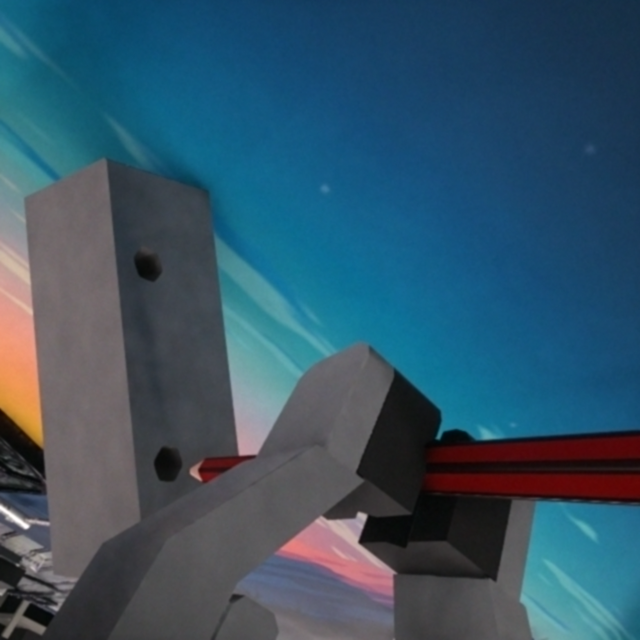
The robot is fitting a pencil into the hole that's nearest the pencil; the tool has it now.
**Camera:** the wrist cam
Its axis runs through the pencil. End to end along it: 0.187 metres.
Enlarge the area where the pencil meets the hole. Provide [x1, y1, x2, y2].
[110, 390, 300, 580]
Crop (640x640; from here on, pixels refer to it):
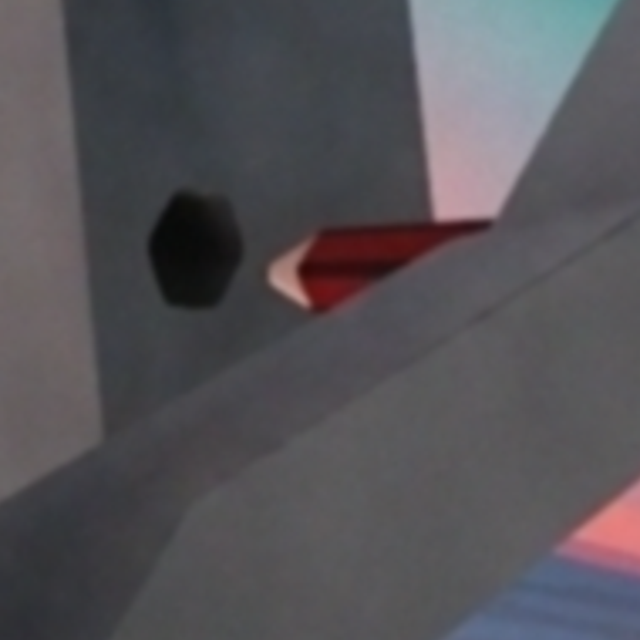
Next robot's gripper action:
Tilt the pencil's back end 27° further from the camera, pivoting on its leading end. Move the pencil 2 mm toward the top of the picture. Then slide it straight in.
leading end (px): (264, 272)
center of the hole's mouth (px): (197, 248)
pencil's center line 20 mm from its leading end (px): (344, 272)
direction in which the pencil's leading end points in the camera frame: [-0.51, 0.23, 0.83]
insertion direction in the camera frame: [-0.84, 0.16, 0.51]
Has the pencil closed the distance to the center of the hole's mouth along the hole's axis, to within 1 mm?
no
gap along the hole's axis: 8 mm
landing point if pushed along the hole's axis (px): (197, 274)
